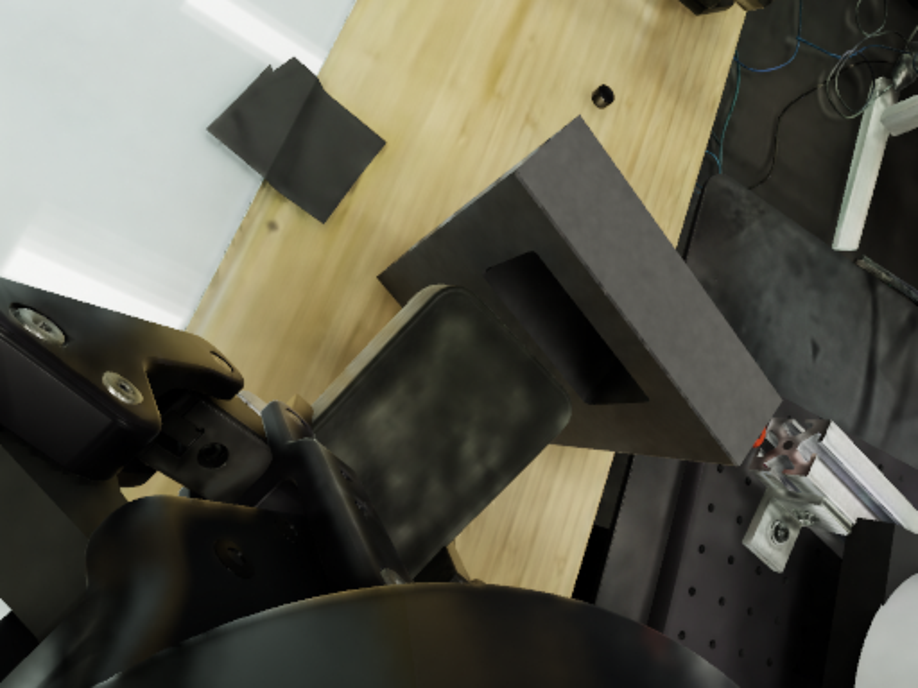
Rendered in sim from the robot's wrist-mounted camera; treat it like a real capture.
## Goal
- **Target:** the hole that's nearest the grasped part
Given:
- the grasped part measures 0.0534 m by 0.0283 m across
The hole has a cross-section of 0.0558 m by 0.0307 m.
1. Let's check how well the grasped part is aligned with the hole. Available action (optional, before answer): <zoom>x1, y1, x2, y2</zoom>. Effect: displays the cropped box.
<zoom>300, 130, 790, 620</zoom>
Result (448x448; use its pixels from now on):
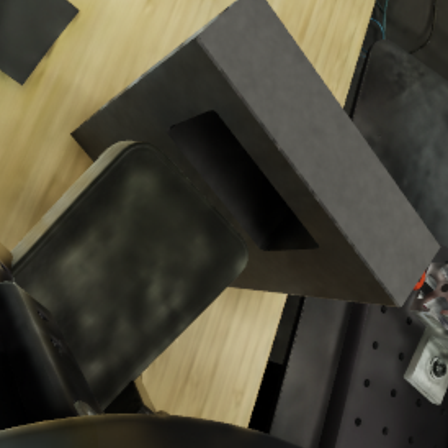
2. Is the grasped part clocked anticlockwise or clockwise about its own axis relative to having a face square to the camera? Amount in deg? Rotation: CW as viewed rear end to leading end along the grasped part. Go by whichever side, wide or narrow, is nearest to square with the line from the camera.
15 degrees clockwise
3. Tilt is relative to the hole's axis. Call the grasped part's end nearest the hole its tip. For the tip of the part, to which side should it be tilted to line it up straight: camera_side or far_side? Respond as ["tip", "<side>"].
["tip", "far_side"]
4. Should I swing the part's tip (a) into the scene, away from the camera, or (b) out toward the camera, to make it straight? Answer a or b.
a
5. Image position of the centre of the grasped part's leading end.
(191, 188)
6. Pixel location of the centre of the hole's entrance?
(239, 187)
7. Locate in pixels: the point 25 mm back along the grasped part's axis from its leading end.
(136, 245)
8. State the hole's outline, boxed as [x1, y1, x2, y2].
[164, 106, 322, 250]
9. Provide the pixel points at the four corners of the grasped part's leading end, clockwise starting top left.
(133, 138), (153, 135), (255, 244), (221, 231)
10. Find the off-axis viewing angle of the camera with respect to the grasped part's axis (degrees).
80
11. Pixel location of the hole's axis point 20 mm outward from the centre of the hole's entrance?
(200, 229)
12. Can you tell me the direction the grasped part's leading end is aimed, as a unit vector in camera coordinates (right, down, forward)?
[0.70, -0.71, 0.10]
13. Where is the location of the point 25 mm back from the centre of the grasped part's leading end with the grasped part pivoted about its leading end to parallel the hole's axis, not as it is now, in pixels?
(138, 243)
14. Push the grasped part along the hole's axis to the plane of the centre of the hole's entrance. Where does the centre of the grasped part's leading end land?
(212, 166)
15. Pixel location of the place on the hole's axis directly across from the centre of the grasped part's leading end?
(218, 210)
